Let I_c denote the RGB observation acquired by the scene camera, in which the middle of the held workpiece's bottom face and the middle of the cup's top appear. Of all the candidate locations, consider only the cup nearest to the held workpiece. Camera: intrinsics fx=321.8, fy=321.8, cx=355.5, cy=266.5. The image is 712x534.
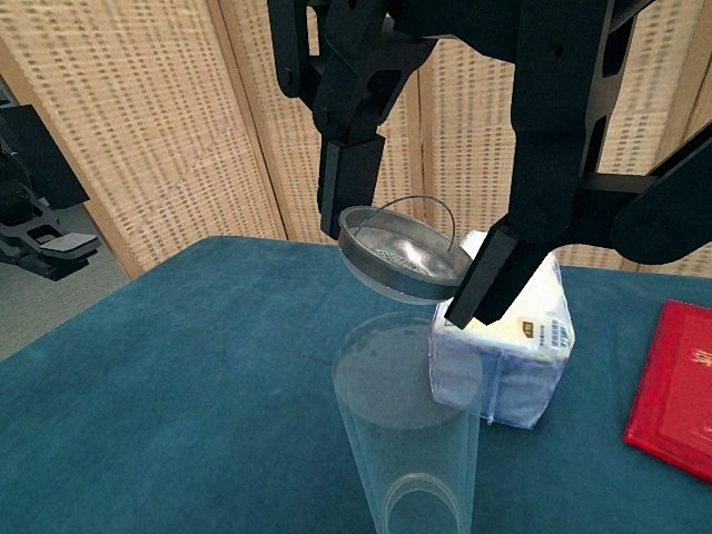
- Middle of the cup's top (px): (403, 358)
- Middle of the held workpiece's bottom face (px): (392, 273)
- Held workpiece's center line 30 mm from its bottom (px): (427, 199)
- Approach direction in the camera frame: [0.15, 0.84, 0.53]
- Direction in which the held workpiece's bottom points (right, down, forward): [-0.33, 0.82, 0.47]
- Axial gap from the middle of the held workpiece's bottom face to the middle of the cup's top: 47 mm
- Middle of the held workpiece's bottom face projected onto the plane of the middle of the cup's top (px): (402, 358)
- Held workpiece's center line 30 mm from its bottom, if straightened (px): (384, 197)
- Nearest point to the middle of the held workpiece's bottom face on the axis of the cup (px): (394, 273)
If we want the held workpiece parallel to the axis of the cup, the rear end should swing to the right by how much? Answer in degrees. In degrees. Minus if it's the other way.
-27.9
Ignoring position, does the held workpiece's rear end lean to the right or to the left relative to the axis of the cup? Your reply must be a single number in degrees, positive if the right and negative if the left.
27.9
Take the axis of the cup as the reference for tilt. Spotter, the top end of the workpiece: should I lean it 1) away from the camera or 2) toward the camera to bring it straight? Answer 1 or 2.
2
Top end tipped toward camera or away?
away
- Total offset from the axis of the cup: 1 mm
